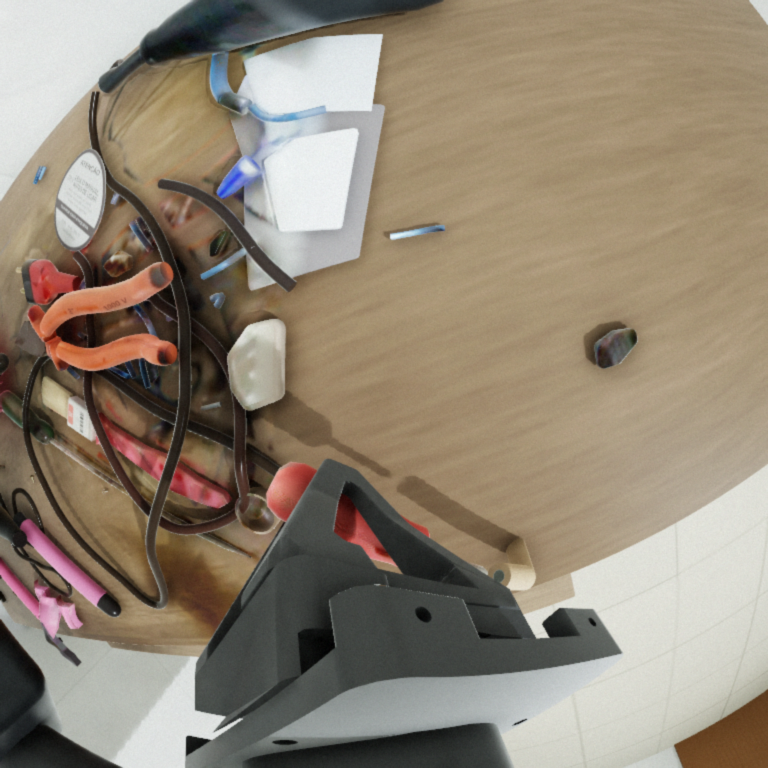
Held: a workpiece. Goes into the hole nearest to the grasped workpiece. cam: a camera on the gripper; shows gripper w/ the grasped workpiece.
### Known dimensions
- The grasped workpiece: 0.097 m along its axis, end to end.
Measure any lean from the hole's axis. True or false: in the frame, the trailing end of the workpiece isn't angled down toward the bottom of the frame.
True
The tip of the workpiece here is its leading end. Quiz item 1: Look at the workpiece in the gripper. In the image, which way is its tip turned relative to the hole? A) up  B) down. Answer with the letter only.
B
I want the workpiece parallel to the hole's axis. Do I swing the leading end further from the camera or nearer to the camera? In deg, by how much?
further, 20.2°
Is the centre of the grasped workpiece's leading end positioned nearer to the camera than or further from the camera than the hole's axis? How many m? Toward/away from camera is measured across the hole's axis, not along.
further, 0.003 m
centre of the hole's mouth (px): [498, 576]
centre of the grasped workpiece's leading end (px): [486, 573]
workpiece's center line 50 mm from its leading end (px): [386, 533]
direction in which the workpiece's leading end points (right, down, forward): [0.86, 0.48, 0.16]
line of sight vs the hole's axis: 31.4°
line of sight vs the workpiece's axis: 54.4°
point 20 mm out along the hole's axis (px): [472, 574]
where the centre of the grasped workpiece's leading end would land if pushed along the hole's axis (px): [493, 574]
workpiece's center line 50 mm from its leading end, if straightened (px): [405, 564]
